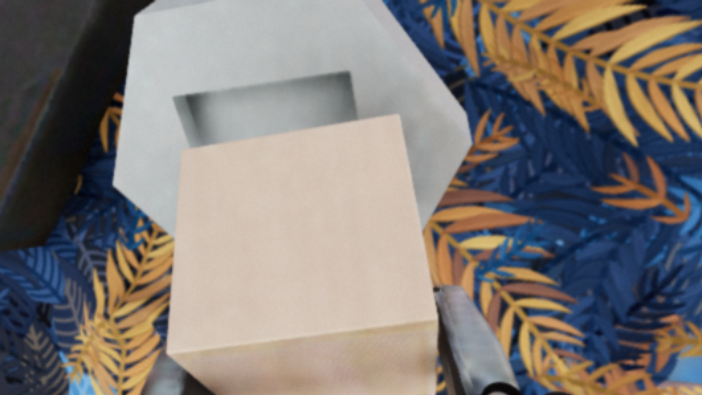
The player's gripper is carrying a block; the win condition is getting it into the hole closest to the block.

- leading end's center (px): (308, 195)
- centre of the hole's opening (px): (279, 166)
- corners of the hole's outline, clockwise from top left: (171, 96), (349, 70), (376, 230), (224, 243)
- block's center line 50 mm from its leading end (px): (319, 348)
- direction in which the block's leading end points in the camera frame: [-0.07, -0.85, 0.52]
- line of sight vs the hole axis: 31°

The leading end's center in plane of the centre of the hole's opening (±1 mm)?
no
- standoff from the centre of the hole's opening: 26 mm
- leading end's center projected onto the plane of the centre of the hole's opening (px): (318, 156)
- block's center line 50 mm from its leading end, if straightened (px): (278, 304)

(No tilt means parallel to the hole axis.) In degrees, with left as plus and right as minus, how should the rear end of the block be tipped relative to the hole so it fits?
+17°

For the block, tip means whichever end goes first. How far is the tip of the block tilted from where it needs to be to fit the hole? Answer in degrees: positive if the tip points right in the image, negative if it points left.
-17°

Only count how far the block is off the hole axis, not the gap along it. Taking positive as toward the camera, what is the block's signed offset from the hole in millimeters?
+9 mm

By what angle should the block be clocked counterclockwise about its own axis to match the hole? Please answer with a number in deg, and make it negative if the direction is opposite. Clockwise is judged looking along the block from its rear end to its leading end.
2

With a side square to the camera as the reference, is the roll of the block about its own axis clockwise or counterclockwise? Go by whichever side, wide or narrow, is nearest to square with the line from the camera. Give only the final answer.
counterclockwise

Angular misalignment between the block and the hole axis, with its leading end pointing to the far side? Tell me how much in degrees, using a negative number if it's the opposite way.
-19

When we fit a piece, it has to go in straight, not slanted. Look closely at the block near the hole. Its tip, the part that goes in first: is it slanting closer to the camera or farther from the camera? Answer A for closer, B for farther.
A
